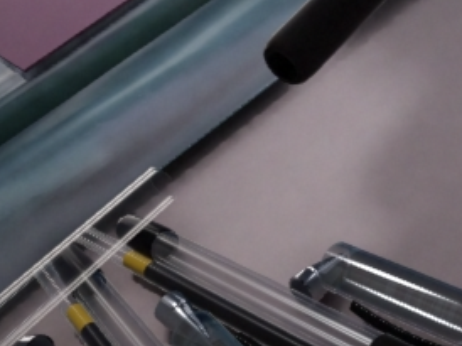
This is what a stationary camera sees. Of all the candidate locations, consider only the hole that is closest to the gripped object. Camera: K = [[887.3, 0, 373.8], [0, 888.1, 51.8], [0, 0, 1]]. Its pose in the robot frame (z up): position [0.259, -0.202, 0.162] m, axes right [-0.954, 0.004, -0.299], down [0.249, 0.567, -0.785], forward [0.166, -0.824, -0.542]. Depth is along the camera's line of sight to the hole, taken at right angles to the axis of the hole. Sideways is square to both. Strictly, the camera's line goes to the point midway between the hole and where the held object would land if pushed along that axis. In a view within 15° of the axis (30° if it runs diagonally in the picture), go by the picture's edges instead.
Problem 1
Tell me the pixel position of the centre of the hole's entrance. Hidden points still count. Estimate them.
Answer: [282, 65]
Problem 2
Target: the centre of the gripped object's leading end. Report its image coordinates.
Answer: [163, 183]
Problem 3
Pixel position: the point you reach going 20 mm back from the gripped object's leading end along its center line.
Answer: [54, 277]
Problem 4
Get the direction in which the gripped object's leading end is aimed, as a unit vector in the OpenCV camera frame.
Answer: [0.53, -0.49, 0.69]
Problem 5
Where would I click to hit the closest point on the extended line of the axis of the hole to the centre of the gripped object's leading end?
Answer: [166, 195]
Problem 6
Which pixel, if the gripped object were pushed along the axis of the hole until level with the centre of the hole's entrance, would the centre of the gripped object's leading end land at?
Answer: [281, 53]
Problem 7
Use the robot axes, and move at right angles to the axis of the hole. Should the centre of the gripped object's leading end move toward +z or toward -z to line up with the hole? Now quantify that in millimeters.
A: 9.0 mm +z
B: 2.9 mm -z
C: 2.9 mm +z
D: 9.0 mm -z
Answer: B
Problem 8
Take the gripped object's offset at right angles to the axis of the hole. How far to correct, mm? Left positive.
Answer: -1.5 mm
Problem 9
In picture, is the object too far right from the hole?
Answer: No
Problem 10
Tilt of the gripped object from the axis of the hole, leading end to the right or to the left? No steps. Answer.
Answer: right
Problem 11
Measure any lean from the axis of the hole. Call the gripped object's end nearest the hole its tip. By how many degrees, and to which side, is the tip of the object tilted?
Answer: 6.1° to the right
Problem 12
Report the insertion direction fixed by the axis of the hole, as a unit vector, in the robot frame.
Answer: [-0.57, -0.82, 0.05]
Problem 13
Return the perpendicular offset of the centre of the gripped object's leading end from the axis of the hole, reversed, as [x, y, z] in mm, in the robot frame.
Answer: [1.0, -0.9, -2.9]
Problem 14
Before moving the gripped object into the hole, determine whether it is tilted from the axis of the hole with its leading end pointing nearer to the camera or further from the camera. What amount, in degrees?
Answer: further, 10.0 deg
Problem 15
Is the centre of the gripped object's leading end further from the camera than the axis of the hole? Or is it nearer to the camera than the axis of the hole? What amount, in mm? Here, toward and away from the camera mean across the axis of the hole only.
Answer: nearer, 2.8 mm
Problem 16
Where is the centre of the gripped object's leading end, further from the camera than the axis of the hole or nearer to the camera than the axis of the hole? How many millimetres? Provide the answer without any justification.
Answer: nearer, 2.8 mm
